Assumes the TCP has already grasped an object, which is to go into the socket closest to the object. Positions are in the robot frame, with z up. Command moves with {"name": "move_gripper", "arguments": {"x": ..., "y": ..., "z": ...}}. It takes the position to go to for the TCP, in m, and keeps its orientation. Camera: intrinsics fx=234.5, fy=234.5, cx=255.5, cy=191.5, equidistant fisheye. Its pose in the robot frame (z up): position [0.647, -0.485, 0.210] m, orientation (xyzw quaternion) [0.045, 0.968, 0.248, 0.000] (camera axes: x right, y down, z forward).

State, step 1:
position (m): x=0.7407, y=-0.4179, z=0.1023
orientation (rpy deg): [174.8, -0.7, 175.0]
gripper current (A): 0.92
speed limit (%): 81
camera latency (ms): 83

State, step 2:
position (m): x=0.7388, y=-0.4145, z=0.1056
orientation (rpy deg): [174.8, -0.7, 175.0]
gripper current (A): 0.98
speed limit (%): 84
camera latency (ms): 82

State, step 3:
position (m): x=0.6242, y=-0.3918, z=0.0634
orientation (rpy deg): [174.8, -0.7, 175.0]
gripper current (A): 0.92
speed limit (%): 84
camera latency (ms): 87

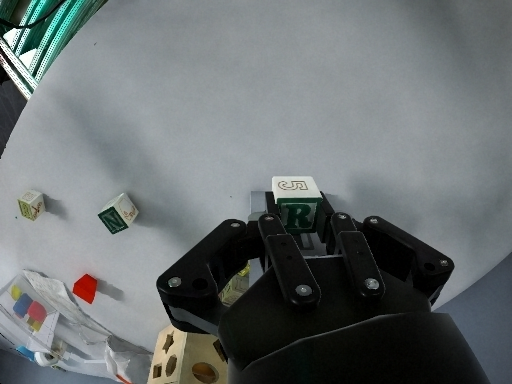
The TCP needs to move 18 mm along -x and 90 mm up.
{"name": "move_gripper", "arguments": {"x": 0.6062, "y": -0.3918, "z": 0.1534}}
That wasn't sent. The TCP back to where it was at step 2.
{"name": "move_gripper", "arguments": {"x": 0.7388, "y": -0.4145, "z": 0.1056}}
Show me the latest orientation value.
[174.8, -0.7, 175.0]
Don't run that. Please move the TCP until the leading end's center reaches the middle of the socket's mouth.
{"name": "move_gripper", "arguments": {"x": 0.6286, "y": -0.3806, "z": 0.0645}}
